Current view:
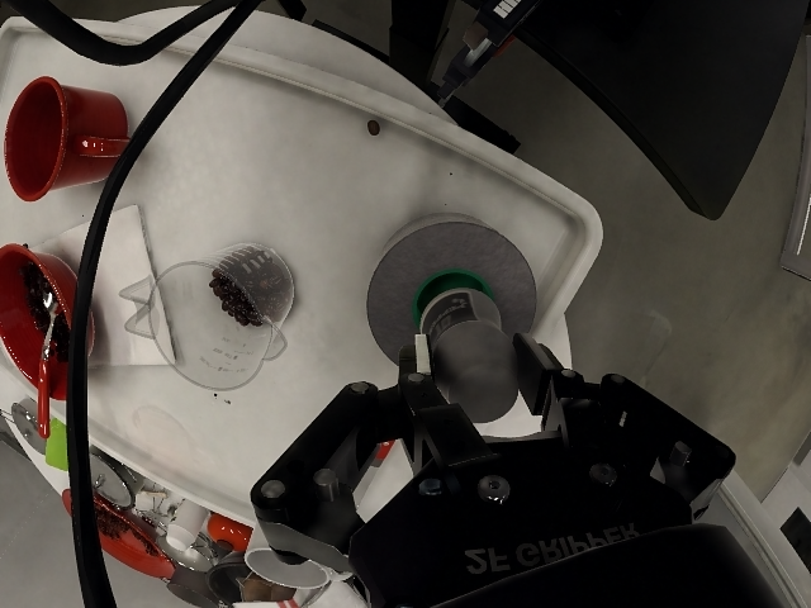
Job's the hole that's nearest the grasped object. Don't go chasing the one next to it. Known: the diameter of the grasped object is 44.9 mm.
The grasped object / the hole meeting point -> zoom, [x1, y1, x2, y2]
[350, 280, 570, 500]
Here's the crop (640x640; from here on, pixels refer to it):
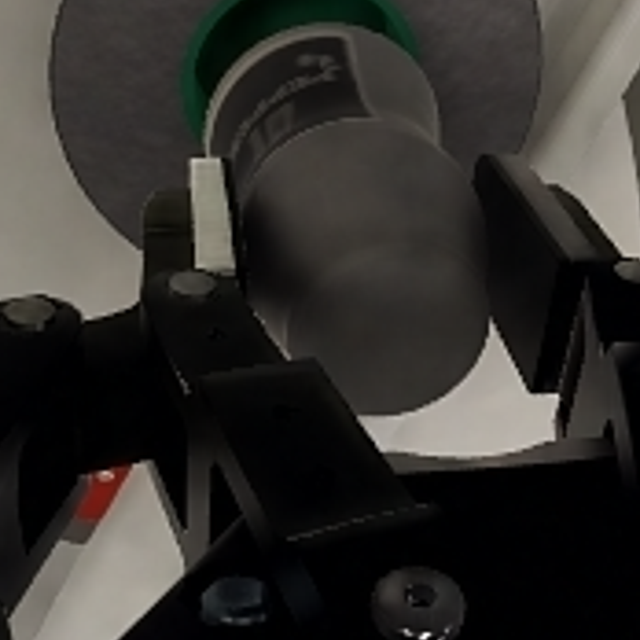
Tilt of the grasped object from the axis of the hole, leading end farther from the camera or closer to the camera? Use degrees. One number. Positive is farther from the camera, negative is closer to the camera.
+1
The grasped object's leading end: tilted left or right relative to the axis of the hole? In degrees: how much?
Left, 1 deg
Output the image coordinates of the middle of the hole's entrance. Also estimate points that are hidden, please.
[302, 84]
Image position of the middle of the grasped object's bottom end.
[322, 135]
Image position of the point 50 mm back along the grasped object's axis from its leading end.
[369, 270]
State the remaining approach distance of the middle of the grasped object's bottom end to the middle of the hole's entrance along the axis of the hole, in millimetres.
24.6 mm
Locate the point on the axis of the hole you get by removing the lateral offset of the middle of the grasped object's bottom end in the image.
[318, 133]
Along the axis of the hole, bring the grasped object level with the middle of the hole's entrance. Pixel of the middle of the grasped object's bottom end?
[306, 86]
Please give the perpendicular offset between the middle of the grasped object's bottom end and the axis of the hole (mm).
0.8 mm
